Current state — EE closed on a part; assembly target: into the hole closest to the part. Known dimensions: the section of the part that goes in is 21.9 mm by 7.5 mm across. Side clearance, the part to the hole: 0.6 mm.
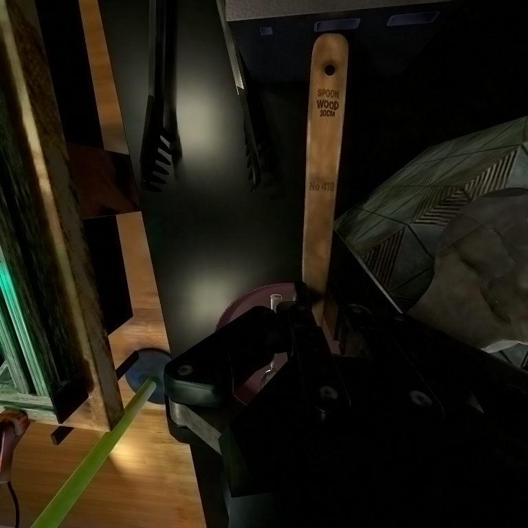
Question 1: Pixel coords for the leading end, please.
(331,36)
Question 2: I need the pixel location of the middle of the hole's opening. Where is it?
(336,25)
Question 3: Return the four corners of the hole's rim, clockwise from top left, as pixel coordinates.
(317,22), (358,18), (355,28), (316,31)
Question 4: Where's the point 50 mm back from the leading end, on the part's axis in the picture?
(325,122)
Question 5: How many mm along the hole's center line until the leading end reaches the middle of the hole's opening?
5 mm
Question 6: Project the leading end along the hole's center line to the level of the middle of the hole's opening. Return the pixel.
(331,25)
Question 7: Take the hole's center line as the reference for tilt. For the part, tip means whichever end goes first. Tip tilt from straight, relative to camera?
12° away from the camera.
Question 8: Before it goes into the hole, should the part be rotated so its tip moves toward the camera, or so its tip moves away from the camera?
It should be rotated so its tip moves toward the camera.
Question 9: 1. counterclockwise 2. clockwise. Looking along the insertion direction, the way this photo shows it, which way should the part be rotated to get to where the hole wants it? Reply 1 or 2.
1
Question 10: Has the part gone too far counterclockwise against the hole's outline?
No
